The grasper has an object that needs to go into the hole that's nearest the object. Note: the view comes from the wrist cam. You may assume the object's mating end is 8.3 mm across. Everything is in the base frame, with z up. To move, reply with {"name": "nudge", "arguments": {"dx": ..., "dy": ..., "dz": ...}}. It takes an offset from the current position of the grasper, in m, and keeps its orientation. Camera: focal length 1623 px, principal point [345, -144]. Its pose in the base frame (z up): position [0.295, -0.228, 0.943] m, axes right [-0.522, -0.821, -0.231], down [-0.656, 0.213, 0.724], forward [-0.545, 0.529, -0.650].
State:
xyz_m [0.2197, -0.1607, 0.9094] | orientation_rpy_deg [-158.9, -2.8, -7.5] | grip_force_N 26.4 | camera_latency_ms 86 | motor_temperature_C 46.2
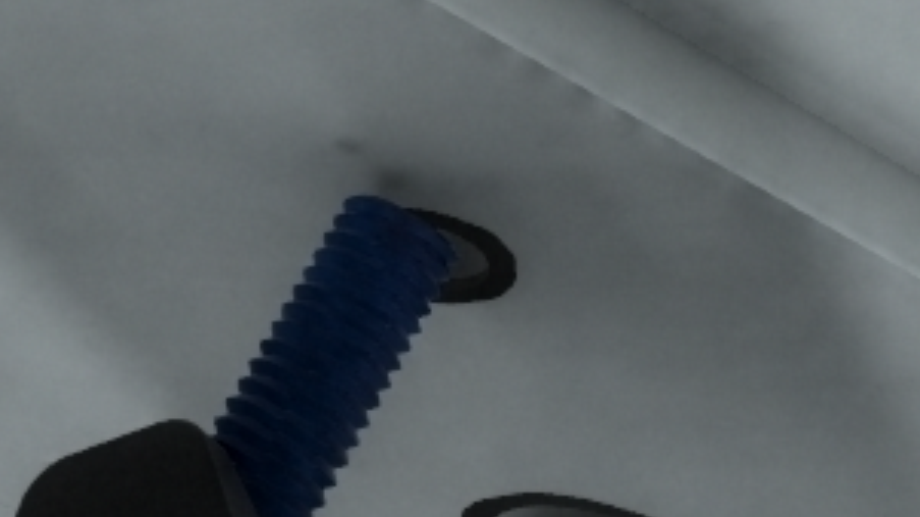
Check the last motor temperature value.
46.2 C
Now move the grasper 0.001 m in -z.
{"name": "nudge", "arguments": {"dx": 0.0000, "dy": 0.0000, "dz": -0.0010}}
